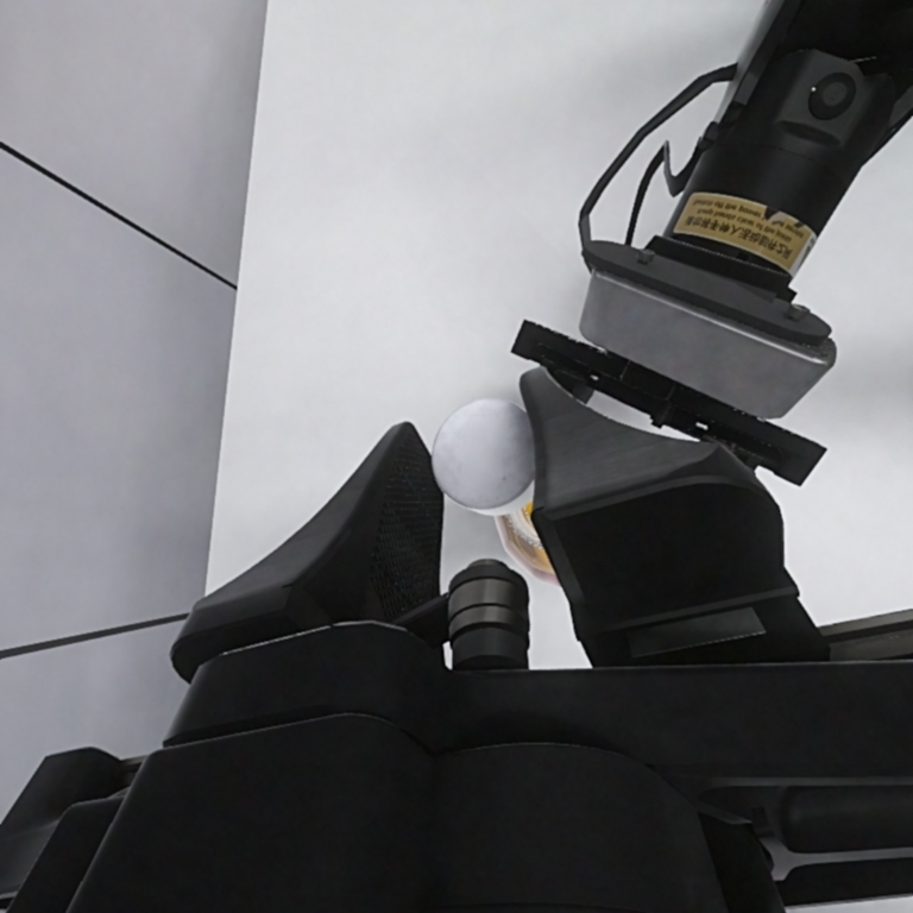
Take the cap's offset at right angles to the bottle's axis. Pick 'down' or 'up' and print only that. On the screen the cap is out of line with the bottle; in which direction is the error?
up
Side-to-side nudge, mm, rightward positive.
12.8 mm
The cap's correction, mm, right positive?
12.8 mm
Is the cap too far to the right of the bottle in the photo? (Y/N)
N
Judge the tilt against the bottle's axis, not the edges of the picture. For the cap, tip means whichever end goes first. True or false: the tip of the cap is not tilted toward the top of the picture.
True
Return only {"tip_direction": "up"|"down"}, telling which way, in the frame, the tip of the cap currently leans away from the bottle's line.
{"tip_direction": "down"}
